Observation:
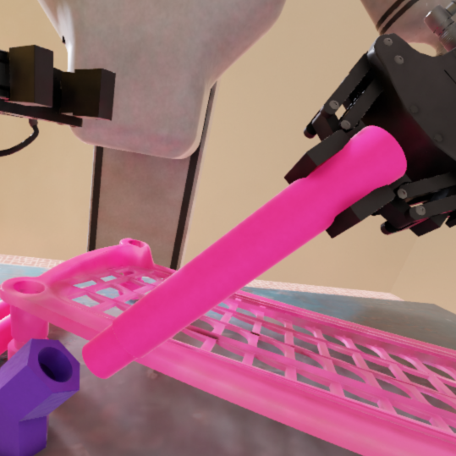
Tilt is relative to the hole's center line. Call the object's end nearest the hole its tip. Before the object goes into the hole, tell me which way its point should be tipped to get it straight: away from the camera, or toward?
Away
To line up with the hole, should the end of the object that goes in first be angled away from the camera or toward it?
away
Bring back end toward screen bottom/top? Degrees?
Toward screen top, 3°
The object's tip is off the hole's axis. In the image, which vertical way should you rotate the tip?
Down
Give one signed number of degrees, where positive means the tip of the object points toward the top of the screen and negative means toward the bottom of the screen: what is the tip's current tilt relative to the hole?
3
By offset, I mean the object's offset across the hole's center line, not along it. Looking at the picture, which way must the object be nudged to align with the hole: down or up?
Up
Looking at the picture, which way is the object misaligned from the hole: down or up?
Down
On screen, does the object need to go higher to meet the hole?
Yes
